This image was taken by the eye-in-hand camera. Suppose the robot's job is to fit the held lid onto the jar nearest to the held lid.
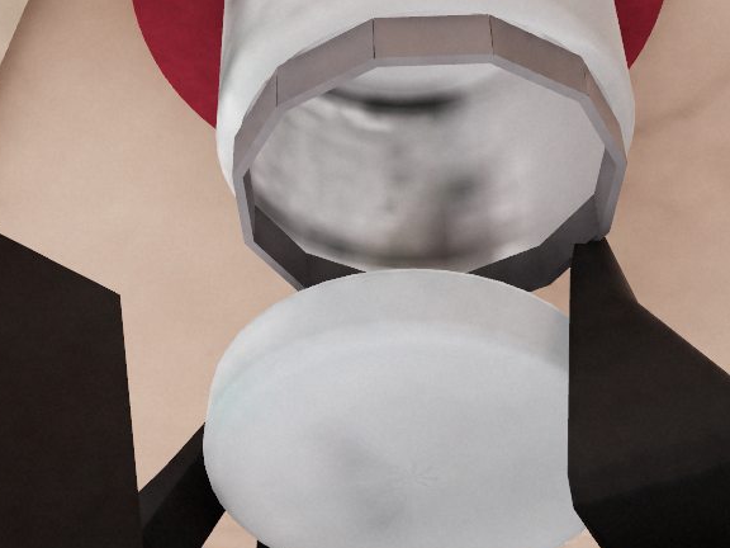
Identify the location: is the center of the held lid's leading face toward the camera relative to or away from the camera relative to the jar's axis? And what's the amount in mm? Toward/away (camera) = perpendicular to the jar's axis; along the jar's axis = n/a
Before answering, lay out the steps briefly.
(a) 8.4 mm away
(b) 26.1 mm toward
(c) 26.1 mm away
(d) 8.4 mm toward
Leading end at [412, 419], jar at [428, 204]
Gap along the axis ≈ 19.2 mm
Pushed straight on, it lands at [406, 314]
Its miss has a component of 108.4 px away from the camera
Scale that way ≈ 4.16 px/mm
Offset = 108.4 / 4.16 = 26.1 mm
Answer: c
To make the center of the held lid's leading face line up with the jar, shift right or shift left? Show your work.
Leading end at [412, 419], jar at [428, 204]
Gap along the axis ≈ 19.2 mm
Pushed straight on, it lands at [406, 314]
Its miss has a component of 27.3 px left
Scale that way ≈ 6.71 px/mm
Offset = 27.3 / 6.71 = 4.1 mm
Answer: right
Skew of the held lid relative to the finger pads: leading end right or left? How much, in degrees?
0 degrees
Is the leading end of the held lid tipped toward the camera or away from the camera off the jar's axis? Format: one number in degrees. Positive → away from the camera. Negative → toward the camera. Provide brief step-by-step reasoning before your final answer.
Leading end at [412, 419]
10 mm back along its center line: [411, 472]
If it were straight, that would be at [415, 478]
The difference has a component of 5.6 px toward the camera
At about 3.13 px/mm, that's 5.6 / 3.13 = 1.8 mm
Its back end leans asin(1.8 / 10) = 10° that way, so its leading end points away from the camera
Answer: 10
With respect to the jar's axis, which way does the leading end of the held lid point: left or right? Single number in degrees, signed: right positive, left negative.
2
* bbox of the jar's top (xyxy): [231, 53, 624, 316]
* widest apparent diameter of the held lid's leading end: 408 px
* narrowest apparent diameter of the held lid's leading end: 264 px
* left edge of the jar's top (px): [234, 217]
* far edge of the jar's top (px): [432, 317]
